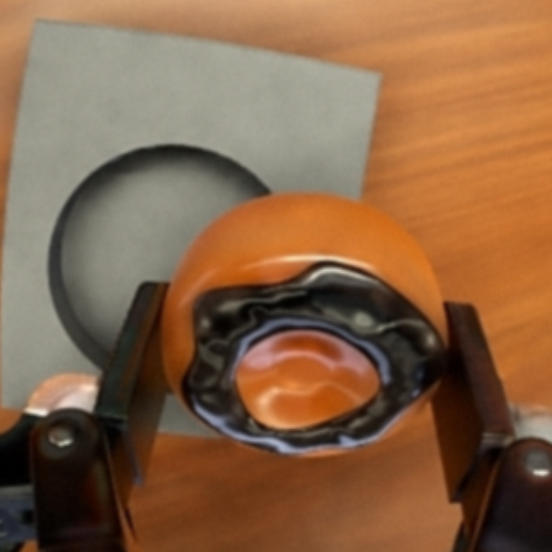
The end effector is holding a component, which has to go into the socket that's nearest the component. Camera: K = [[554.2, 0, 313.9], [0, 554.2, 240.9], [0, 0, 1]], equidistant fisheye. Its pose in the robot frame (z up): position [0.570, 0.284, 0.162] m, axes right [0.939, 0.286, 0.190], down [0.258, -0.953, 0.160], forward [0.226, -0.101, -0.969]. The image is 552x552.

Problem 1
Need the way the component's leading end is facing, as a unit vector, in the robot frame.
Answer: [0.07, 0.42, -0.91]
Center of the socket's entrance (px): (172, 275)

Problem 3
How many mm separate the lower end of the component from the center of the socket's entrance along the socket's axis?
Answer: Can't tell exactly from nearly end-on: roughly 9 to 24 mm. A look from the side would settle it.

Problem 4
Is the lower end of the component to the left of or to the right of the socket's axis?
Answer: Right

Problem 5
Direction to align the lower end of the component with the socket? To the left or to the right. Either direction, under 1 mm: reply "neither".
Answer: Left
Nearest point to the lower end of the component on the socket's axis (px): (168, 290)
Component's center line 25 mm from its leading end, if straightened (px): (328, 337)
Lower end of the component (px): (305, 302)
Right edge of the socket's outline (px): (300, 270)

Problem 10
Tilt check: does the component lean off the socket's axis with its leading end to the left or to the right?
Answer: Right

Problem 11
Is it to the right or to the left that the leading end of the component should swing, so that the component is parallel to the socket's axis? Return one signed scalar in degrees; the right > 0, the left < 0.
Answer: -11
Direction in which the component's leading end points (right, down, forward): [0.01, -0.53, 0.85]

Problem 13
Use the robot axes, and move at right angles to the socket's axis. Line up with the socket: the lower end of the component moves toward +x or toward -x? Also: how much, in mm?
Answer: -x, 30.7 mm
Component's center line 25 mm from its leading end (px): (302, 381)
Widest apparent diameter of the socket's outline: 254 px
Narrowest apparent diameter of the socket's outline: 247 px

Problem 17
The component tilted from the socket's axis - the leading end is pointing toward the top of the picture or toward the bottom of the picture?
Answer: Up

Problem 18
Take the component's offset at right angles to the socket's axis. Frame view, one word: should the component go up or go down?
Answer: up

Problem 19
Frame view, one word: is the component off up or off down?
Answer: down

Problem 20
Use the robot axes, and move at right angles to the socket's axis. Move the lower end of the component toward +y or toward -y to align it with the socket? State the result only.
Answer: -y

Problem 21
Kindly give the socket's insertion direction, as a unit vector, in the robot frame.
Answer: [0.00, 0.00, -1.00]
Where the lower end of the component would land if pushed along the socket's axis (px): (294, 286)
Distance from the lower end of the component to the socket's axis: 31.1 mm
